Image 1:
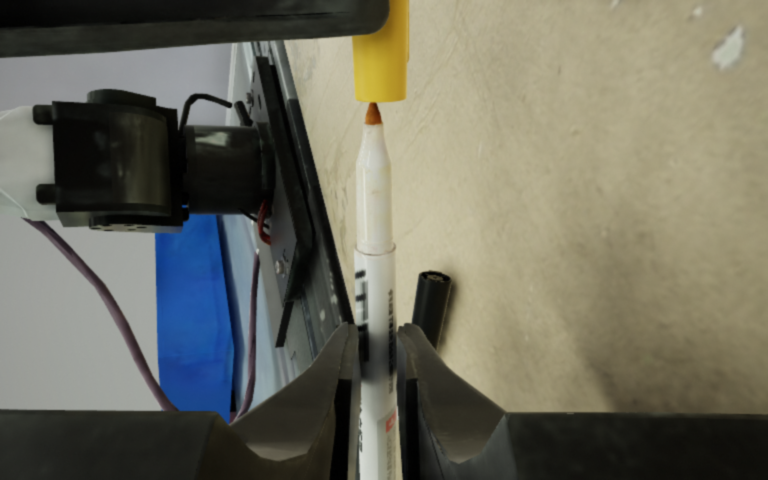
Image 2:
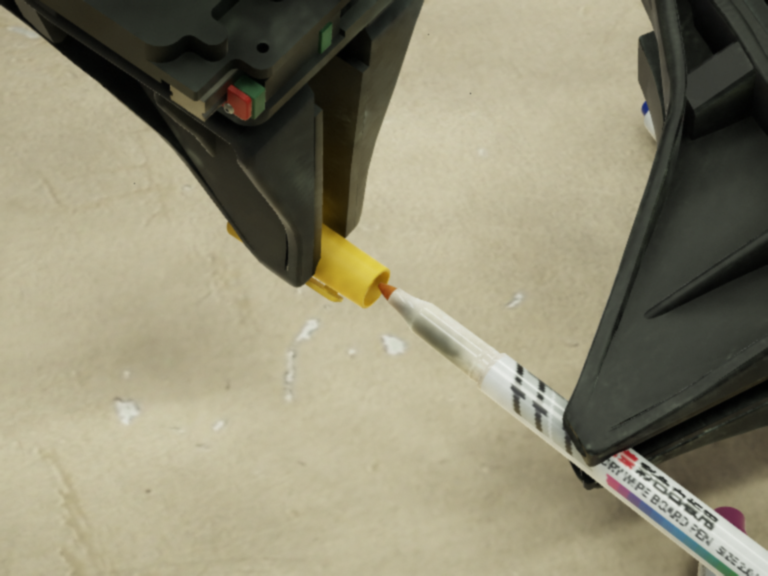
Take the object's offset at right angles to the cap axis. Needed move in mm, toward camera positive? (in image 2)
-1 mm
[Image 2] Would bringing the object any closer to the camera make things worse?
Yes
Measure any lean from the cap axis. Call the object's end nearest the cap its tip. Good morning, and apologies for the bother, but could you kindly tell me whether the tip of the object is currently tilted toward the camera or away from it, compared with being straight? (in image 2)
Away
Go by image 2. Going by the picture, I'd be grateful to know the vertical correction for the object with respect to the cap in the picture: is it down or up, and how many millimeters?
Down, 1 mm
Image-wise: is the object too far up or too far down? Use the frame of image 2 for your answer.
Too far up
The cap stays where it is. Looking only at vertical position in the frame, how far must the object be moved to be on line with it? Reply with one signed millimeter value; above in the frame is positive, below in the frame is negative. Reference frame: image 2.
-1 mm
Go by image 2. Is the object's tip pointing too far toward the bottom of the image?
No
